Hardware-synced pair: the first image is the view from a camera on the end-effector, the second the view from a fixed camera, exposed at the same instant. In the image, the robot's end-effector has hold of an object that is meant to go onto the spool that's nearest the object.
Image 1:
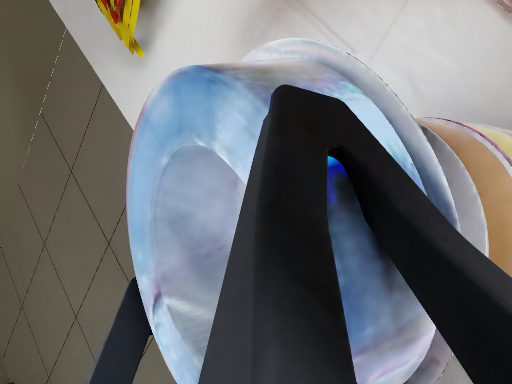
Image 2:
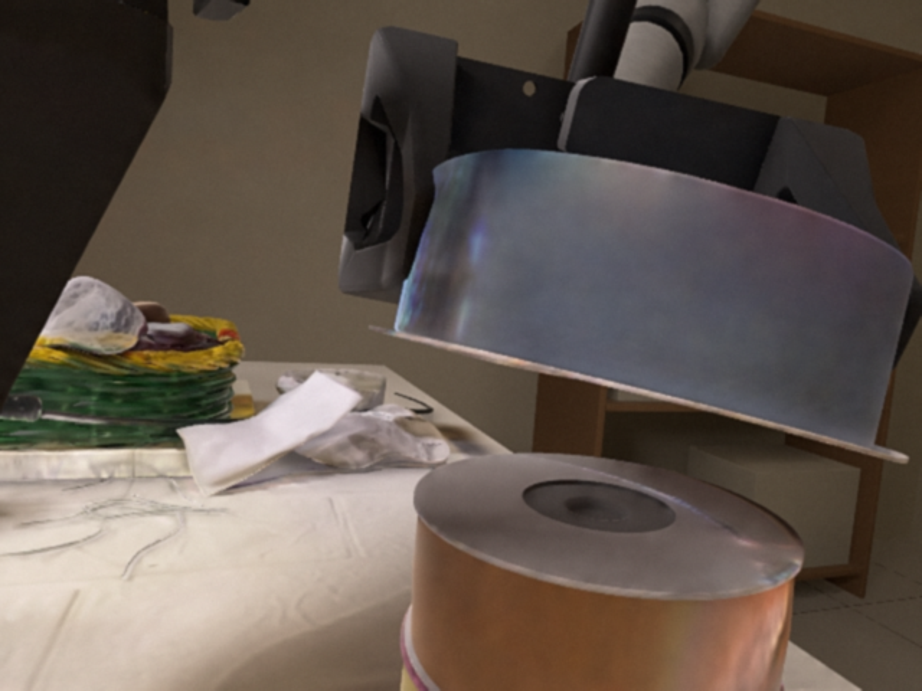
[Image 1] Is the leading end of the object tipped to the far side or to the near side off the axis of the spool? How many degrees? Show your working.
If it were straight, the object would be seen about 43° from end-on
It's seen about 49° from end-on
Its back end leans 49 - 43 = 6° to the far side, so its leading end points to the near side
Final answer: 6 degrees to the near side
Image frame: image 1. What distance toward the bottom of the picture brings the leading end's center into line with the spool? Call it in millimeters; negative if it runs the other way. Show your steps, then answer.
Leading end at (303, 230), spool at (360, 239)
Gap along the axis ≈ 21.8 mm
Pushed straight on, it lands at (358, 225)
Its miss has a component of 14.3 px toward the top of the picture
Scale that way ≈ 3.76 px/mm
Offset = 14.3 / 3.76 = 3.8 mm
Final answer: +3.8
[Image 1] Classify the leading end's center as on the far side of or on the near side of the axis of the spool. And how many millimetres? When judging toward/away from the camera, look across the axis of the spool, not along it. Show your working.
Image 1: leading end at (303, 230), spool at (360, 239)
Image 2: leading end at (605, 391), spool at (596, 503)
Let g be the gap along the axis, d the offset away from image 1's camera, and s the offset downward in image 1
s ≈ -3.8 mm
In image 1 it looks 13.1 mm out along the axis: 0.6 g + 0.8 d + 0.02 s = 13.1
In image 2 it looks 19.5 mm out along the axis: 0.95 g - 0.04 d + 0.31 s = 19.5
Solving: g = 21.8 mm, d = 0.1 mm
Final answer: 0.1 mm to the far side
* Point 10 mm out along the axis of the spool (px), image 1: (336, 242)
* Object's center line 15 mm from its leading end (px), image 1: (255, 245)
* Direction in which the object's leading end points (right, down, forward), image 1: [0.78, -0.17, 0.60]
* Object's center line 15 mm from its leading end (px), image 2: (623, 309)
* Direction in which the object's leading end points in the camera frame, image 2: [-0.22, 0.97, 0.00]
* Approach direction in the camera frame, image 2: [-0.07, 0.99, 0.09]
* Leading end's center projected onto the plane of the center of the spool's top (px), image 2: (593, 509)
